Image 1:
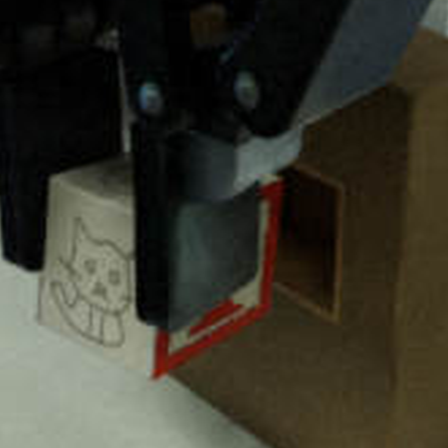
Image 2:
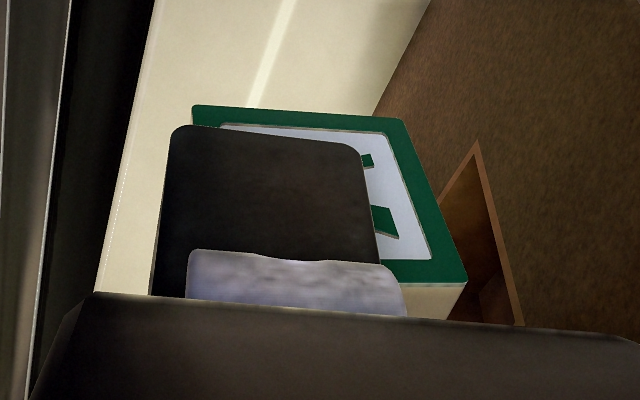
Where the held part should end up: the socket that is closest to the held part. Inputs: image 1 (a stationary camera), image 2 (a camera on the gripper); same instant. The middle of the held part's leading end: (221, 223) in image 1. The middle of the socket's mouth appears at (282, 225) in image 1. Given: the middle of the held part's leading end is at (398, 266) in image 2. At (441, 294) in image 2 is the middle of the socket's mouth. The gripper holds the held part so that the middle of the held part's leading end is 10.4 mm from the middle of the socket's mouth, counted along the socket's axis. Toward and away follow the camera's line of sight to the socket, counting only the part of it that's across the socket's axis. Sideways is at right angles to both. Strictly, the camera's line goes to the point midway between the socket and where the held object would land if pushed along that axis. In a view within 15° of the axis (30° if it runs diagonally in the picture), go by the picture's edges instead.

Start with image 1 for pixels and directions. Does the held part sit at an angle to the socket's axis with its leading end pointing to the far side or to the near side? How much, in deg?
11° to the far side
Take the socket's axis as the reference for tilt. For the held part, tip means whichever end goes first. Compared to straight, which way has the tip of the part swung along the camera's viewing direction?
Away from the camera
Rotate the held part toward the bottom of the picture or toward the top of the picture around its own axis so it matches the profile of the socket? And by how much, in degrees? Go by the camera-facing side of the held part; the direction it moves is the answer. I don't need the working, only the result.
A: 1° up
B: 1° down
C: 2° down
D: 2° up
C
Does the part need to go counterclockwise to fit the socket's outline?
No
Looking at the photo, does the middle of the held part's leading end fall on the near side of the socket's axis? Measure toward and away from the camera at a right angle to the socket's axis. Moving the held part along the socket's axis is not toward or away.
no
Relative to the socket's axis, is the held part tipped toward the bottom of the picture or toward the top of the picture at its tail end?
up
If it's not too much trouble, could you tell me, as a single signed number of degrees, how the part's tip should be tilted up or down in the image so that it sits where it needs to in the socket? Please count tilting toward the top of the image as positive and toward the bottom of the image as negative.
+3°
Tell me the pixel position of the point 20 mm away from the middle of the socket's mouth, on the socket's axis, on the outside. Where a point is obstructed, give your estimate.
(203, 268)
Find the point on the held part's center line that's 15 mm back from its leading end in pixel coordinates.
(163, 248)
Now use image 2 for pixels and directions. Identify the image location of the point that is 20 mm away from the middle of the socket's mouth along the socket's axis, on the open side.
(317, 267)
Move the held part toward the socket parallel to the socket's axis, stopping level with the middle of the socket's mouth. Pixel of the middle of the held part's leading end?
(464, 281)
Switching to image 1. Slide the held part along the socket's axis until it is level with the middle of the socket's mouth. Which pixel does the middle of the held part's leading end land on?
(260, 202)
